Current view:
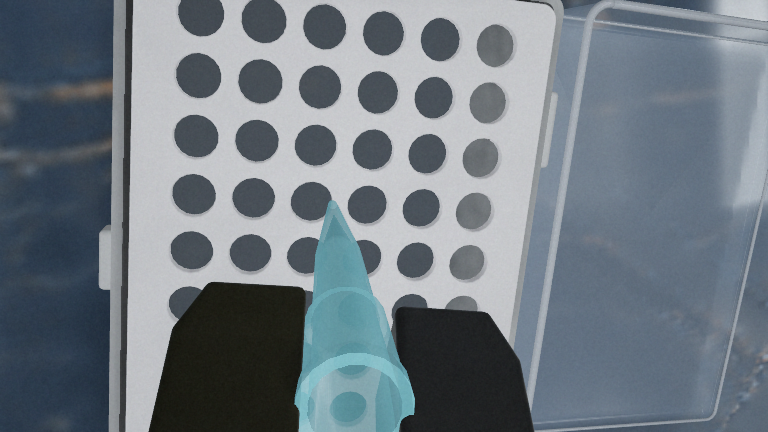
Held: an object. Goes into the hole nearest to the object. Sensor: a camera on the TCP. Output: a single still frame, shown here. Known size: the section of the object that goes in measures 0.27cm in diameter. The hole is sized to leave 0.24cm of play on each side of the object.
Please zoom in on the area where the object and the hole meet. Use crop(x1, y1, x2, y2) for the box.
crop(250, 130, 390, 270)
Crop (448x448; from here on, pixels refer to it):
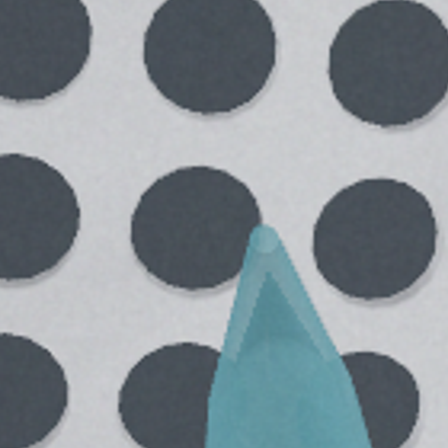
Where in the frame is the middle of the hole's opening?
[198, 232]
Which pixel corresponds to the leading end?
[264, 238]
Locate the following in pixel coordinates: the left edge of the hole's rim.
[130, 235]
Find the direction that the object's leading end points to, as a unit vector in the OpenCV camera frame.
[-0.10, -0.24, 0.97]
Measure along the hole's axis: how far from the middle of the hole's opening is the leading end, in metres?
Can't tell exactly when looking along the axis: probably 0.0000 to 0.0130 m. A side view would settle it.
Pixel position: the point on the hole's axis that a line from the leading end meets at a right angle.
[206, 256]
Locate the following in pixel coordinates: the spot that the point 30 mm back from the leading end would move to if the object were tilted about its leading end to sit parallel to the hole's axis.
[340, 391]
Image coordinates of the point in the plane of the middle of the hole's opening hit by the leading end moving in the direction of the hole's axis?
[253, 215]
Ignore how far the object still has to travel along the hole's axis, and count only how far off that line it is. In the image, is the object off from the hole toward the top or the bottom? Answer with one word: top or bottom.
top
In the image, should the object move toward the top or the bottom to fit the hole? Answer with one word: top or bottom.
bottom
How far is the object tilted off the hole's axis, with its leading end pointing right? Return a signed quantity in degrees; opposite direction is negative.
4.6
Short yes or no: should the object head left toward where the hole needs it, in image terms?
Yes
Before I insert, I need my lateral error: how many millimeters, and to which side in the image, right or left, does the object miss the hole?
3.2 mm, right
